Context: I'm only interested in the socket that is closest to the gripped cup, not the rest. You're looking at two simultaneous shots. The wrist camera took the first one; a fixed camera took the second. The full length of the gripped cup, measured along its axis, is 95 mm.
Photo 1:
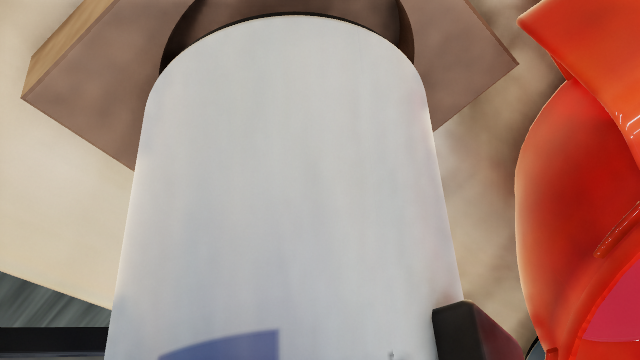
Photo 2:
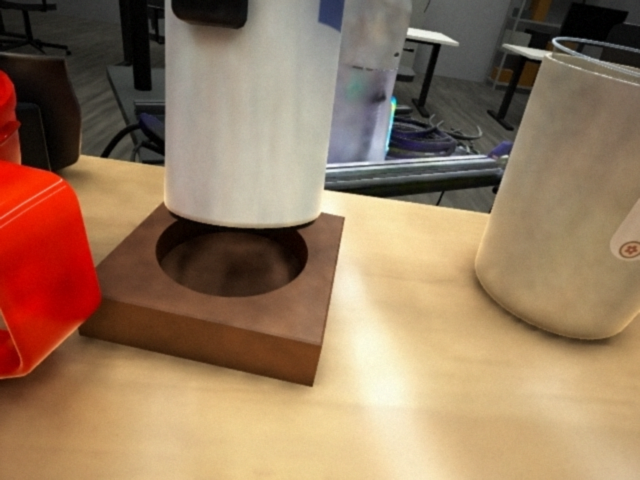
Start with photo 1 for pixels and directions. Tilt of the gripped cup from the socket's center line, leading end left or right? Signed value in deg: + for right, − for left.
11
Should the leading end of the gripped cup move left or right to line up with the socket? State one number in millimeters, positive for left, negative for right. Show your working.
Leading end at (285, 114), socket at (289, 80)
Gap along the axis ≈ 17.0 mm
Pushed straight in, it lands at (276, 80)
Its miss has a component of 12.8 px left
Scale that way ≈ 3.75 px/mm
Offset = 12.8 / 3.75 = 3.4 mm
Final answer: -3.4
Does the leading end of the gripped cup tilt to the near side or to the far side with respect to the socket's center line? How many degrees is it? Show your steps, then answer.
Leading end at (285, 114)
50 mm back along its center line: (289, 295)
If it were straight, that would be at (325, 255)
The difference has a component of 35.6 px to the far side
At about 3.45 px/mm, that's 35.6 / 3.45 = 10.3 mm
Its rear end leans asin(10.3 / 50) = 12° that way, so its leading end points to the near side
Final answer: 12° to the near side
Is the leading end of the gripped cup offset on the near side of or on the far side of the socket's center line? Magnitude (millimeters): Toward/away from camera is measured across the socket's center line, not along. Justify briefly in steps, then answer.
Photo 1: leading end at (285, 114), socket at (289, 80)
Photo 2: leading end at (245, 212), socket at (235, 245)
Let g be the gap along the axis, d the offset away from photo 1's camera, and s the offset to the right in photo 1
s ≈ -3.4 mm
In photo 1 it looks 7.9 mm out along the axis: 0.52 g + 0.85 d + 0.01 s = 7.9
In photo 2 it looks 15.0 mm out along the axis: 0.83 g + 0.39 d - 0.4 s = 15.0
Solving: g = 16.9 mm, d = -1.0 mm
Final answer: 1.0 mm to the near side
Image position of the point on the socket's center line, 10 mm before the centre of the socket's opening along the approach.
(295, 99)
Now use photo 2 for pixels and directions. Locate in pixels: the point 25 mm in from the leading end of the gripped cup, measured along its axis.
(248, 153)
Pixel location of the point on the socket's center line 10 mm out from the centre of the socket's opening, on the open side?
(236, 227)
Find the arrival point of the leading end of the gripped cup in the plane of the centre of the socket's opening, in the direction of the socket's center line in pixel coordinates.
(242, 244)
